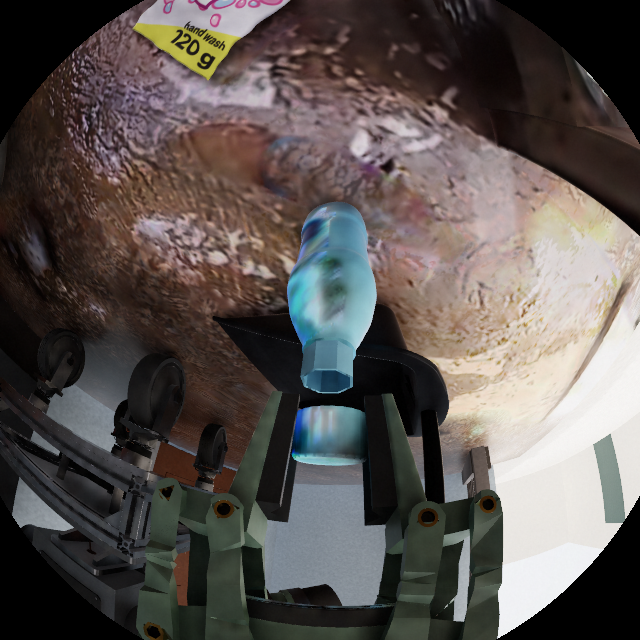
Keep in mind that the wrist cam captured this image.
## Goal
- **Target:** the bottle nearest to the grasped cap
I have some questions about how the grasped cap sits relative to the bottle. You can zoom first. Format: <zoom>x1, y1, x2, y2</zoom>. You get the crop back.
<zoom>270, 330, 430, 490</zoom>
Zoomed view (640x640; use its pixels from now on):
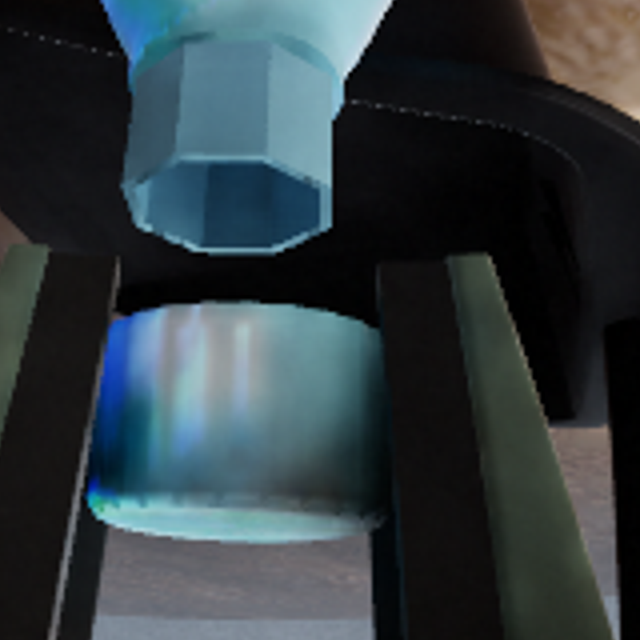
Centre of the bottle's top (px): [228, 208]
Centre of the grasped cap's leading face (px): [244, 349]
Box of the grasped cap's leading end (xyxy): [99, 300, 391, 386]
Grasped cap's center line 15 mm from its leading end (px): [239, 483]
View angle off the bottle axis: 61 deg
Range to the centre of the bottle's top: 12.3 cm
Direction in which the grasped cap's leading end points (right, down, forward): [0.05, -0.77, 0.63]
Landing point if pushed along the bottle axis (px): [253, 195]

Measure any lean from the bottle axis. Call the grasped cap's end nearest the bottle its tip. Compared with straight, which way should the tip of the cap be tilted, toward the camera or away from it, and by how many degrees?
Away from the camera, 4°

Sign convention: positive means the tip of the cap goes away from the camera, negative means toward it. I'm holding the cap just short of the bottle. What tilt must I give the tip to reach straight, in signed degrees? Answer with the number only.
4

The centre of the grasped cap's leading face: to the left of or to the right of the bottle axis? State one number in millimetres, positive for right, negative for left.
+3

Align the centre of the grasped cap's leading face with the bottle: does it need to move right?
No

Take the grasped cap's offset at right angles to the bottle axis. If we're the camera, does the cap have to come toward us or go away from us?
away from us
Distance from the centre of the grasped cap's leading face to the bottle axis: 4 mm
